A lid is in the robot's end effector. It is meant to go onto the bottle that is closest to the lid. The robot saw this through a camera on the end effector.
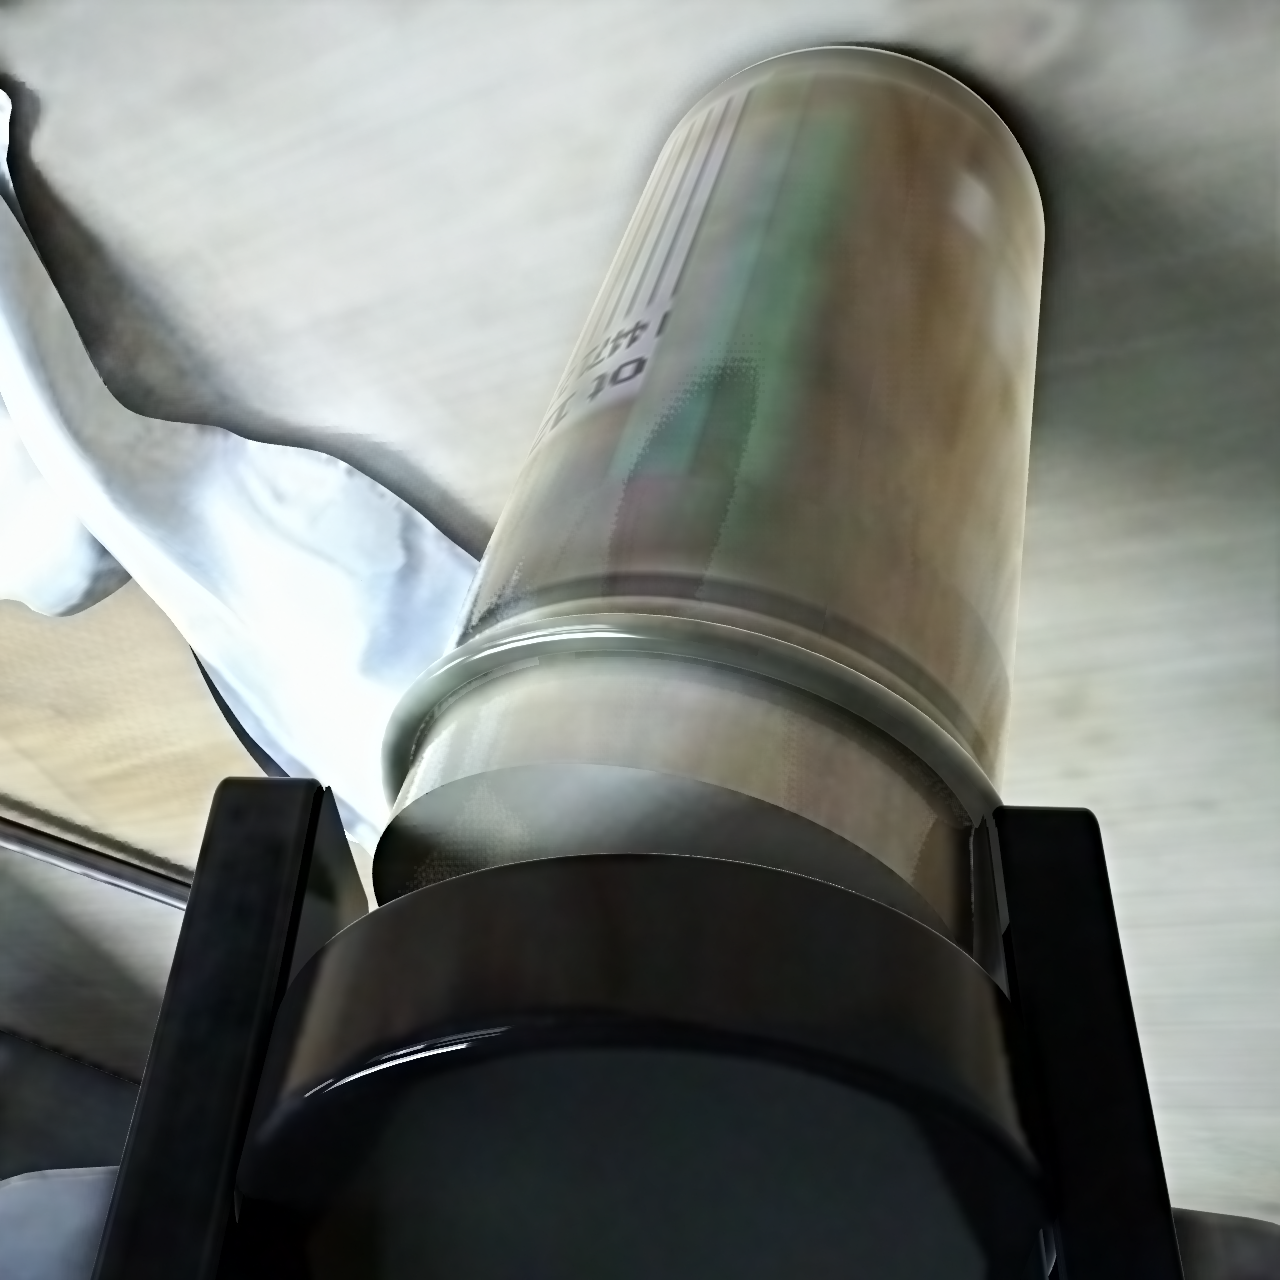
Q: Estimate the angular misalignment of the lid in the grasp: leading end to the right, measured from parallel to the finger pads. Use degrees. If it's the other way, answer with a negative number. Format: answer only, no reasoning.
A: 0
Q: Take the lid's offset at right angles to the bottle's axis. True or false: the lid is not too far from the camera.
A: True
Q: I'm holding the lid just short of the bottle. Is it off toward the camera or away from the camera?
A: It's off toward the camera.
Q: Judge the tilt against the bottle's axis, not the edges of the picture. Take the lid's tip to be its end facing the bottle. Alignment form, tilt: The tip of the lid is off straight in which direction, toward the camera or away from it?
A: The tip is off straight by 7° away from the camera.
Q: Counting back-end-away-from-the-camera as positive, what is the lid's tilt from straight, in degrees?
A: -7 degrees
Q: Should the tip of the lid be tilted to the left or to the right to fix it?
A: The tip should be tilted to the right.
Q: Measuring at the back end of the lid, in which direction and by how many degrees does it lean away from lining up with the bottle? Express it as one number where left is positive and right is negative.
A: -10°
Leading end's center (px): [649, 1091]
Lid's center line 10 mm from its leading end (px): [643, 1238]
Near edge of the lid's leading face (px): [700, 852]
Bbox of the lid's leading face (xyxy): [273, 849, 1030, 1260]
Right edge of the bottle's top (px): [960, 1033]
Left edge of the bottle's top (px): [369, 879]
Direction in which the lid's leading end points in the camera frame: [0.04, -0.67, 0.74]
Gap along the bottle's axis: 12.0 mm
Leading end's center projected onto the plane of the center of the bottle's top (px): [686, 936]
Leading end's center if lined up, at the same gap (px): [622, 1106]
